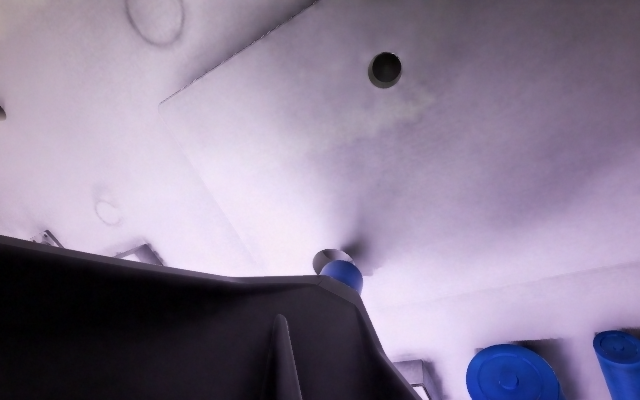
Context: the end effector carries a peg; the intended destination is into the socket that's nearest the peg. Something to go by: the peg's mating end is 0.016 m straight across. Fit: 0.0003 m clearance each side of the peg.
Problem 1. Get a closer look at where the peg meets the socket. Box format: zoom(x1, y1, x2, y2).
zoom(270, 200, 390, 320)
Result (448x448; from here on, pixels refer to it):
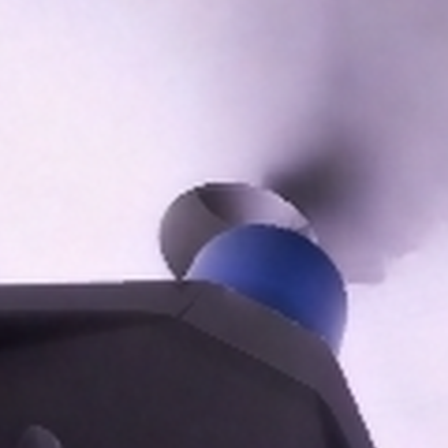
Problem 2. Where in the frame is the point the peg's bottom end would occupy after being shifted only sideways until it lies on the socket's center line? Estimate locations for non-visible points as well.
(222, 298)
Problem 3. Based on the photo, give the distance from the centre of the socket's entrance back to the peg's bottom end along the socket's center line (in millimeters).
7.6 mm
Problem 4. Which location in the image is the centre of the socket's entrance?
(237, 250)
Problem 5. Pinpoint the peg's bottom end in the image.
(267, 299)
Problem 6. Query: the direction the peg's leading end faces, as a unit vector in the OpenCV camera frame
[0.24, -0.18, 0.95]
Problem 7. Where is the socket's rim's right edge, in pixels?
(315, 273)
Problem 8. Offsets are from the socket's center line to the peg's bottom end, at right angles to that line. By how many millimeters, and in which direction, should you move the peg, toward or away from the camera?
1.5 mm away from the camera
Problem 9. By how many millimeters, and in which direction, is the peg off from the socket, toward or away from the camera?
1.5 mm toward the camera
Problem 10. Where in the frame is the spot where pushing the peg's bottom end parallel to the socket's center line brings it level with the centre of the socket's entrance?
(279, 250)
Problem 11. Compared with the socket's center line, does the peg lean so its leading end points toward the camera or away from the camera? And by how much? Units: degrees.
Away, 16 degrees
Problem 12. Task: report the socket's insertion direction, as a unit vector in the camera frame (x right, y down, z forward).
[0.22, -0.45, 0.87]
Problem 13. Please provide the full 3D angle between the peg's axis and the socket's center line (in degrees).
16 degrees
